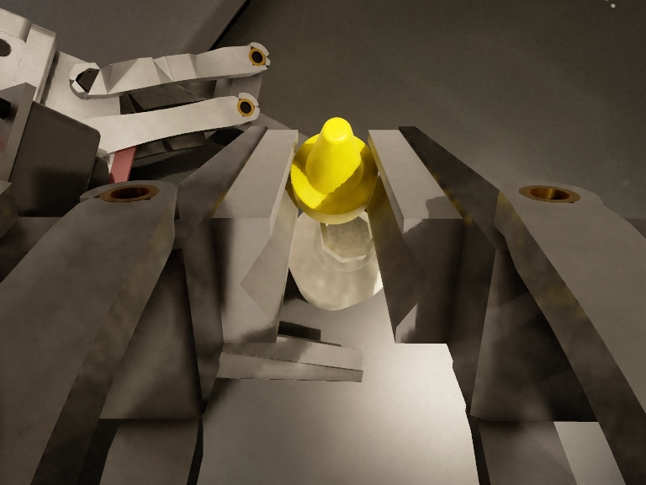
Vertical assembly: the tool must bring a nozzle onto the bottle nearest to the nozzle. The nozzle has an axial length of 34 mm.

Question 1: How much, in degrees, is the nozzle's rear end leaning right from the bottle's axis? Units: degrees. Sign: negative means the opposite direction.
-1

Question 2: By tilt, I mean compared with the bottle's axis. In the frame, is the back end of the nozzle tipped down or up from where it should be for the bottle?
up

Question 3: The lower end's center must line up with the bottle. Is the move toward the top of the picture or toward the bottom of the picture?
down

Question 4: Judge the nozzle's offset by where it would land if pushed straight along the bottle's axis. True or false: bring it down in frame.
True

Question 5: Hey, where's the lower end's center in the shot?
(333, 186)

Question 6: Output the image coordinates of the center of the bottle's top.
(349, 228)

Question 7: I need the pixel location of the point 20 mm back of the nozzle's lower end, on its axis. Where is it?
(335, 157)

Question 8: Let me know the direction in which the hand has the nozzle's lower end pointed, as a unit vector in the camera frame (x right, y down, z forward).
[0.00, 0.19, 0.98]

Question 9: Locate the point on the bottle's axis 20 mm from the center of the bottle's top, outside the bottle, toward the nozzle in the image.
(357, 211)

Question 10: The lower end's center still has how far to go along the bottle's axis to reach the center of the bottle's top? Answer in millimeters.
Hard to tell from nearly end-on: roughly 0 to 12 mm. A look from the side would settle it.

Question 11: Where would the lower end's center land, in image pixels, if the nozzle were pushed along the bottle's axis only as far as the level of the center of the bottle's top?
(332, 188)

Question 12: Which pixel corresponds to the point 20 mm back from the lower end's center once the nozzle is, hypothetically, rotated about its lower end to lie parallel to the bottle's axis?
(337, 160)

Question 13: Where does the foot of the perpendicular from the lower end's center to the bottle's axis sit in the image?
(350, 227)
